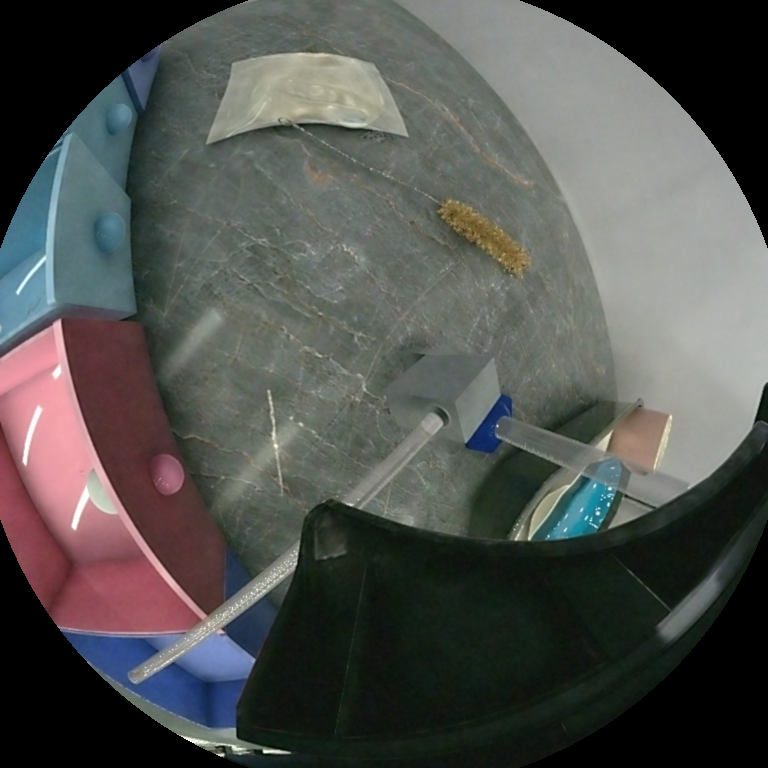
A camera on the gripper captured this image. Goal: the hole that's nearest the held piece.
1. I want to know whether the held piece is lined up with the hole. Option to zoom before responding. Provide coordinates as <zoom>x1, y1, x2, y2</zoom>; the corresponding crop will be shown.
<zoom>370, 360, 470, 460</zoom>
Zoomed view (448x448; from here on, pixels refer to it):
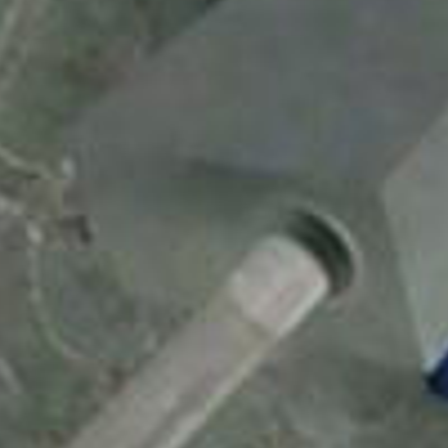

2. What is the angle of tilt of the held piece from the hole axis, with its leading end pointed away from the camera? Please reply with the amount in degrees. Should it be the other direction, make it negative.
-11

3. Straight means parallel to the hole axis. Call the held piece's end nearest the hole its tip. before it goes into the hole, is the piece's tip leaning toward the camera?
yes

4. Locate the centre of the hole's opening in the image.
(306, 251)

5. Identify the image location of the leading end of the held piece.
(296, 265)

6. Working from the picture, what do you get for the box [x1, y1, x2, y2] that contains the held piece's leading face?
[265, 235, 327, 294]

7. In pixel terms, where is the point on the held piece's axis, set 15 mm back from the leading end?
(186, 381)

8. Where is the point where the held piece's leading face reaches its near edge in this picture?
(307, 252)

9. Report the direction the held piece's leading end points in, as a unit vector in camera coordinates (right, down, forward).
[0.69, -0.62, 0.37]

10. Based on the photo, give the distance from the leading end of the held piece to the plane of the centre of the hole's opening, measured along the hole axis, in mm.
1.6 mm

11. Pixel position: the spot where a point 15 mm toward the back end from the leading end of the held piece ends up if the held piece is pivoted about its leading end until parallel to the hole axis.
(196, 372)

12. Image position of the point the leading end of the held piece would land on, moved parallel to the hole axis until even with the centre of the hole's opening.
(305, 254)
